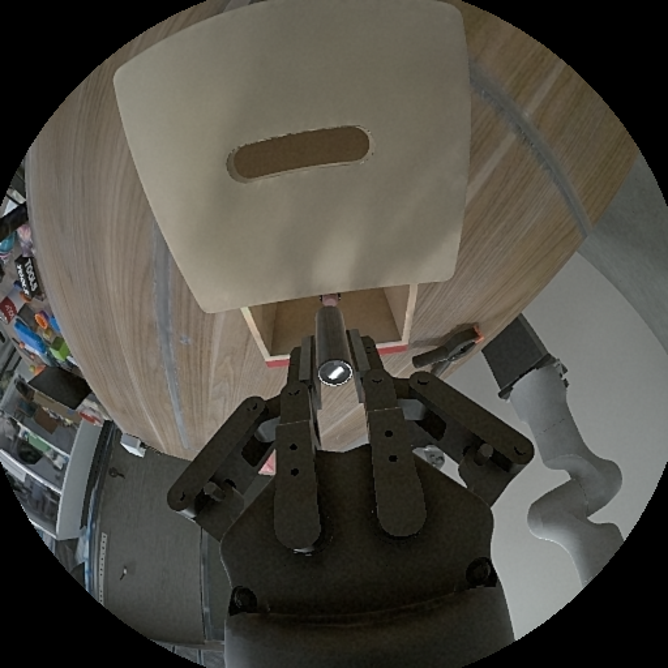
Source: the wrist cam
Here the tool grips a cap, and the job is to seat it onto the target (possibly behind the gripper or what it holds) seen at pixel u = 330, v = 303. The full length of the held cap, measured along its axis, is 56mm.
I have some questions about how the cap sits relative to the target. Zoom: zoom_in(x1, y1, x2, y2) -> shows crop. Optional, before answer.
zoom_in(250, 290, 390, 430)
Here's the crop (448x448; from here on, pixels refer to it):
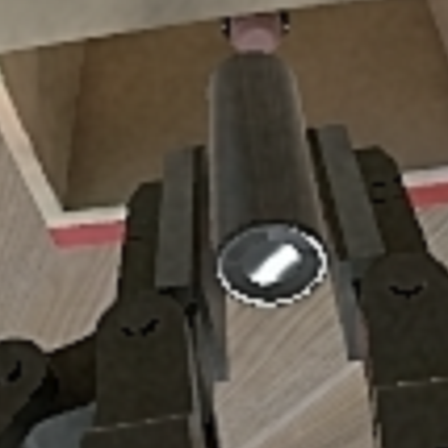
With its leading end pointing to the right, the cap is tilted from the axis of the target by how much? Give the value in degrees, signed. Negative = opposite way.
-0.9
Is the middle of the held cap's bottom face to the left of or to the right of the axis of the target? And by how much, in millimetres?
2 mm left
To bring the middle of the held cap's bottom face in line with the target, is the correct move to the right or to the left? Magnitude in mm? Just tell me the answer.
2 mm right
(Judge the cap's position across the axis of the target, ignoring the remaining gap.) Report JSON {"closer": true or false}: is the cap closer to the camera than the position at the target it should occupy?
{"closer": false}
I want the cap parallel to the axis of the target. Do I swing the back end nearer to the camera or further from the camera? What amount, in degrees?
13.5 degrees further
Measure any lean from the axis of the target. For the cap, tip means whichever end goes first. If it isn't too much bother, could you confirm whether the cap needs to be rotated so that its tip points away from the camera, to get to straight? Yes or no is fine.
No
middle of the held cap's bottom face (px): (252, 89)
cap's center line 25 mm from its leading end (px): (259, 154)
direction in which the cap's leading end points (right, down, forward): [-0.07, -0.54, 0.84]
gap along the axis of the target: 13 mm
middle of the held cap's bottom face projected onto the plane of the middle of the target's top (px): (249, 51)
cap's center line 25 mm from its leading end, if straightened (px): (259, 177)
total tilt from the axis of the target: 13.5 degrees
